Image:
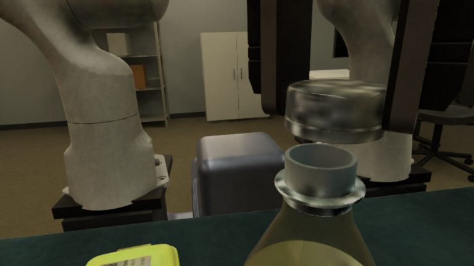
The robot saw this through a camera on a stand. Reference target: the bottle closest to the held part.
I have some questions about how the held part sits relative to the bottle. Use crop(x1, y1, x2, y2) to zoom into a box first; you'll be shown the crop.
crop(270, 50, 460, 240)
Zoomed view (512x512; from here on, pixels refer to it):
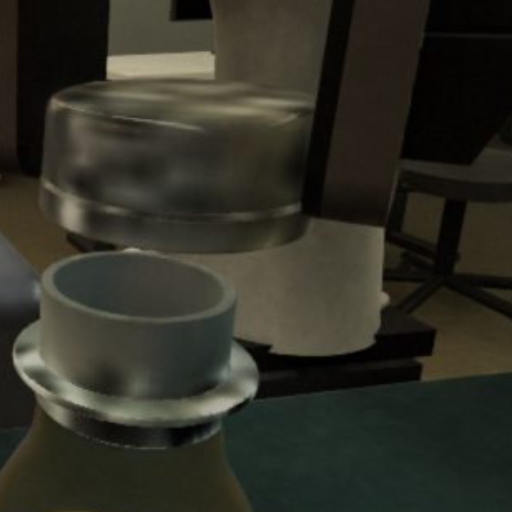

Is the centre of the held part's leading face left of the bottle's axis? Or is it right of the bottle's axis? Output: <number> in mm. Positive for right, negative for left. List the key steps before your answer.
Bottom at (169, 208), bottle at (135, 281)
Gap along the axis ≈ 14.0 mm
Pushed straight on, it lands at (160, 324)
Its miss has a component of 27.2 px right
Scale that way ≈ 8.5 px/mm
Offset = 27.2 / 8.5 = 3.2 mm
=> 3.2

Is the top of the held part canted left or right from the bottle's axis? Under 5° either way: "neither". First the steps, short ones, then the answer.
Bottom at (169, 208)
10 mm back along its center line: (177, 117)
If it were straight, that would be at (175, 117)
The difference has a component of 1.4 px right
At about 10.09 px/mm, that's 1.4 / 10.09 = 0.1 mm
Its top leans asin(0.1 / 10) = 1° that way, so its bottom points left
=> neither

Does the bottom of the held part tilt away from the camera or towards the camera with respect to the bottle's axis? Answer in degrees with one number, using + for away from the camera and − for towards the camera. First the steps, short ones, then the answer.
If it were straight, the held part would be seen about 74° from end-on
It's seen about 72° from end-on
Its top leans 74 - 72 = 2° towards the camera, so its bottom points away from the camera
=> 2

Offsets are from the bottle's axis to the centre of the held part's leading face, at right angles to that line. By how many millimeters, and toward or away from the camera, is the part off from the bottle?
13.2 mm toward the camera.

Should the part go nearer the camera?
No
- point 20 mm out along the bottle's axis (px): (145, 131)
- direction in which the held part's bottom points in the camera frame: [0.03, 0.94, 0.33]
